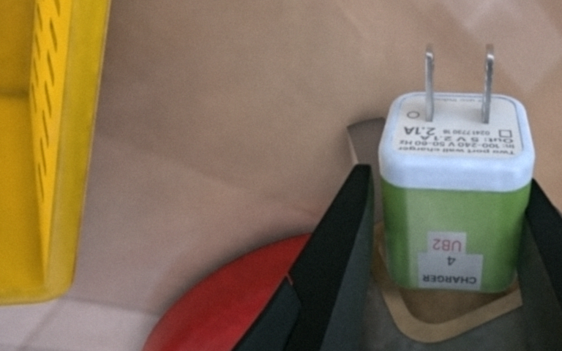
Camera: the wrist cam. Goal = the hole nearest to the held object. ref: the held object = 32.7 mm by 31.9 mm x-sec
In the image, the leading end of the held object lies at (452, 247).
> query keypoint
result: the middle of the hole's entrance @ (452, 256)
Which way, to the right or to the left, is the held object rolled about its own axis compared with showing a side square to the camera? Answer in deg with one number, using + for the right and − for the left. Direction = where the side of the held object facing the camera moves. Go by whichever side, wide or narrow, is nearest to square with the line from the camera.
0
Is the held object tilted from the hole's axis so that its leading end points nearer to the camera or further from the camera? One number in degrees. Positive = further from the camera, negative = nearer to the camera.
-4
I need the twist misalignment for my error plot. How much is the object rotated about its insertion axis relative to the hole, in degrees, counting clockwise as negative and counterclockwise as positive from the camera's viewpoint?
-29°
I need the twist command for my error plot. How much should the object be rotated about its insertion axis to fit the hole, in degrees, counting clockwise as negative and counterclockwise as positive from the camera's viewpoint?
29°
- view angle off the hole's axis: 39°
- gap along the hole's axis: 0.0036 m
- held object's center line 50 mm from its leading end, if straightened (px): (456, 86)
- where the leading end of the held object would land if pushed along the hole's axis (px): (452, 256)
